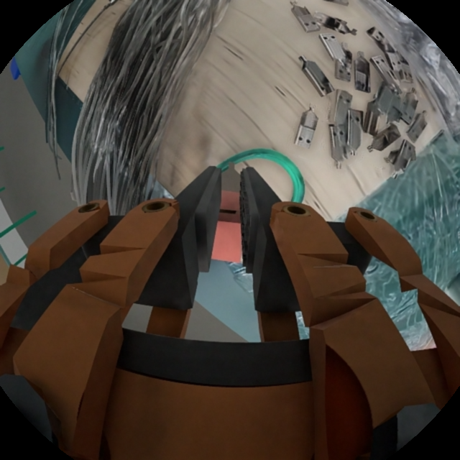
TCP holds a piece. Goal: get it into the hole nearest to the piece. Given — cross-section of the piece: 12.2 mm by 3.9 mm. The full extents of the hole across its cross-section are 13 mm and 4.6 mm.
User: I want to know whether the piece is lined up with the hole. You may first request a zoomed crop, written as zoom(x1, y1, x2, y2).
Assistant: zoom(180, 130, 280, 230)
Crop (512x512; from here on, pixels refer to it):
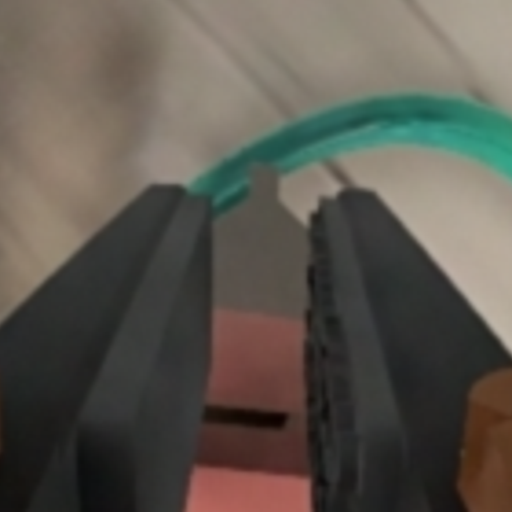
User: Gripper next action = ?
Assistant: Swing the piece's tail end 16° away from the viewer, pivoting on its leading end. Move the piece 3.0 mm to the left. Then guide it straight in.
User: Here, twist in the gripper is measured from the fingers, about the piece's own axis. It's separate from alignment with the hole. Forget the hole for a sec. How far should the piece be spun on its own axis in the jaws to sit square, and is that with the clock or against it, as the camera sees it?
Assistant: 11 degrees against the clock
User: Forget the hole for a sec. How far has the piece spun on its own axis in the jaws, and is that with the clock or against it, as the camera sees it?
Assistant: 11 degrees with the clock
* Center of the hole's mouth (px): [232, 416]
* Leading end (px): [258, 322]
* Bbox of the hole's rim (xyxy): [174, 403, 289, 429]
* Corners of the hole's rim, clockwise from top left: [185, 403], [289, 413], [281, 429], [174, 418]
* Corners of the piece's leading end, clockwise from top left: [210, 306], [313, 321], [307, 340], [202, 324]
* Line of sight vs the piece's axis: 56°
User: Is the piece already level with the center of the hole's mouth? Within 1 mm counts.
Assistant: No
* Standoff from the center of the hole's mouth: 11.5 mm
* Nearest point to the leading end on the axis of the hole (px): [231, 323]
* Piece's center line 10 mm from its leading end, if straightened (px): [258, 237]
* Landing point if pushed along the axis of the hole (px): [257, 415]
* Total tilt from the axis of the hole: 16°
